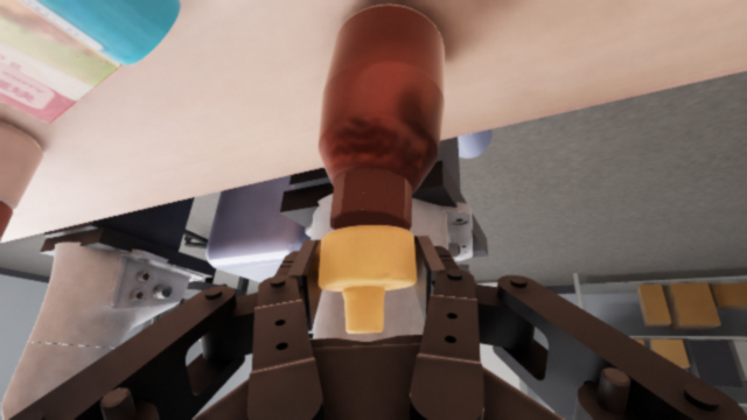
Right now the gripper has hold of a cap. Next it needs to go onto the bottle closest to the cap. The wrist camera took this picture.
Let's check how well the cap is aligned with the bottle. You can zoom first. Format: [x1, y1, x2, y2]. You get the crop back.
[290, 160, 490, 360]
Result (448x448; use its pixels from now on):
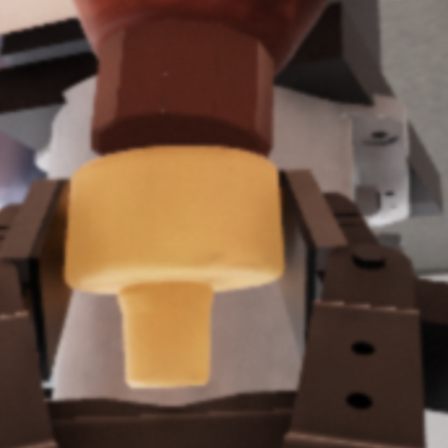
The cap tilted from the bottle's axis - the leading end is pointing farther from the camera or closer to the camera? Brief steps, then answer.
If it were straight, the cap would be seen about 70° from end-on
It's seen about 76° from end-on
Its back end leans 76 - 70 = 6° farther from the camera, so its leading end points closer to the camera
So: closer
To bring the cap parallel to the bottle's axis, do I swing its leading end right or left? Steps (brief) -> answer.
Leading end at (174, 172)
30 mm back along its center line: (180, 332)
If it were straight, that would be at (163, 330)
The difference has a component of 17.4 px right
At about 5.53 px/mm, that's 17.4 / 5.53 = 3.1 mm
Its back end leans asin(3.1 / 30) = 6° that way, so its leading end points left
So: right
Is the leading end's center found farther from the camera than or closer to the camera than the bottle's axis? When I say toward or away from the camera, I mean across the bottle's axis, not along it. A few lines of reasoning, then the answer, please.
Leading end at (174, 172), bottle at (179, 149)
Gap along the axis ≈ 3.5 mm
Pushed straight on, it lands at (175, 155)
Its miss has a component of 6.4 px farther from the camera
Scale that way ≈ 1.85 px/mm
Offset = 6.4 / 1.85 = 3.5 mm
So: farther
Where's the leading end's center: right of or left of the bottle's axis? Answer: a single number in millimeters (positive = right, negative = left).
-0.7
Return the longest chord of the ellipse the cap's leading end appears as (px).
206 px
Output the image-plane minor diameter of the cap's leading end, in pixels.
52 px
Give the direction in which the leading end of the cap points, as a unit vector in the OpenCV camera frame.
[-0.04, -0.95, 0.32]
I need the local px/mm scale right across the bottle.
5.2
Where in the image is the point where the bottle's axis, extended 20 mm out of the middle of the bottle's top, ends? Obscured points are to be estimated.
(172, 251)
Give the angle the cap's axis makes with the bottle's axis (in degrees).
8°
